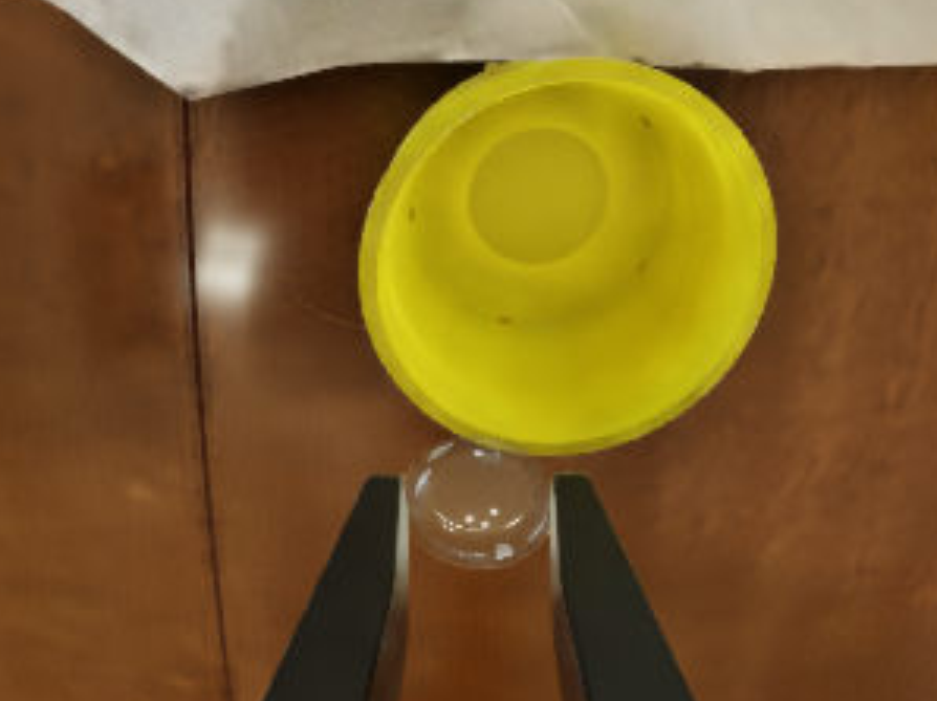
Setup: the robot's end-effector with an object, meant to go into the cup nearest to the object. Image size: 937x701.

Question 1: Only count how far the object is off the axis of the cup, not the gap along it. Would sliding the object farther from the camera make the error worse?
Yes

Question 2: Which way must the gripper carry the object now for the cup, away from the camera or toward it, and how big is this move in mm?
Toward the camera, 12.8 mm.

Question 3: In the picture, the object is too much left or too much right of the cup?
Too much left
